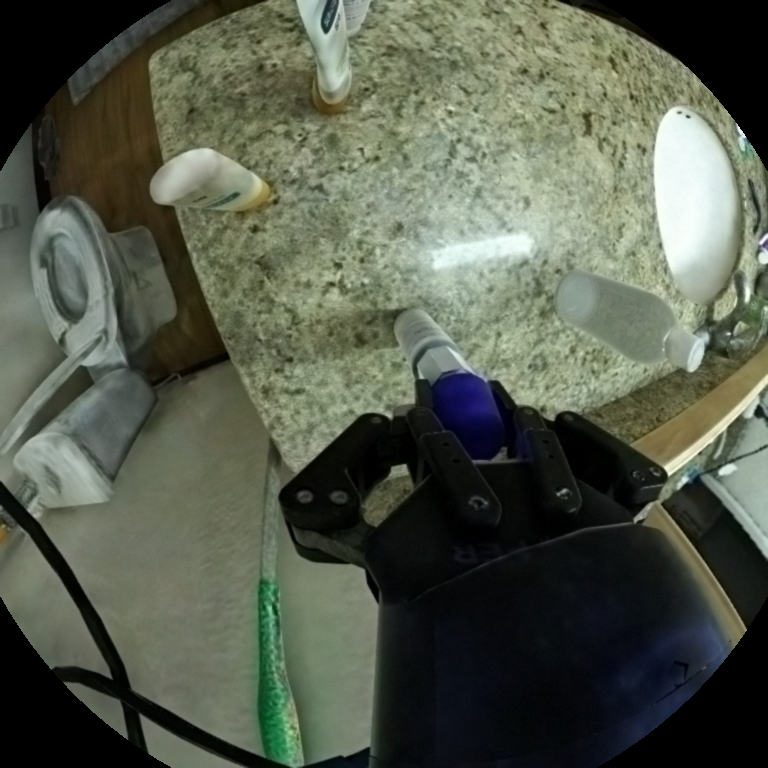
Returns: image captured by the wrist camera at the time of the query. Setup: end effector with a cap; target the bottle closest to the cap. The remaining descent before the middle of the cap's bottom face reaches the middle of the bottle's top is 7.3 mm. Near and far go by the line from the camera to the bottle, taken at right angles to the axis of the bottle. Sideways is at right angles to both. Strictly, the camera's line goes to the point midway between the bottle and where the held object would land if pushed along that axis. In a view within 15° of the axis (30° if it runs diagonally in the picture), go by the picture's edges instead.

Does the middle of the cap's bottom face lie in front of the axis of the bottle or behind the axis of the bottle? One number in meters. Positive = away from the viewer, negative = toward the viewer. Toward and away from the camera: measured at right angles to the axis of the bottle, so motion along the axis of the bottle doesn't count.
0.0015
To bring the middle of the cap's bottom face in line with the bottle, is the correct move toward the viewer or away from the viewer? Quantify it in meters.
toward, 0.0015 m
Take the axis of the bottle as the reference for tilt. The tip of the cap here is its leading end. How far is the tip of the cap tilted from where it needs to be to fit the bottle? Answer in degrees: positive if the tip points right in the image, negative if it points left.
+11°
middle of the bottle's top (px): (455, 392)
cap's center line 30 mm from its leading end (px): (468, 440)
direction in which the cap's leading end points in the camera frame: [0.05, -0.56, 0.83]
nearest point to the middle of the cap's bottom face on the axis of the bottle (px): (459, 398)
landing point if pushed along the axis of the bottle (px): (455, 394)
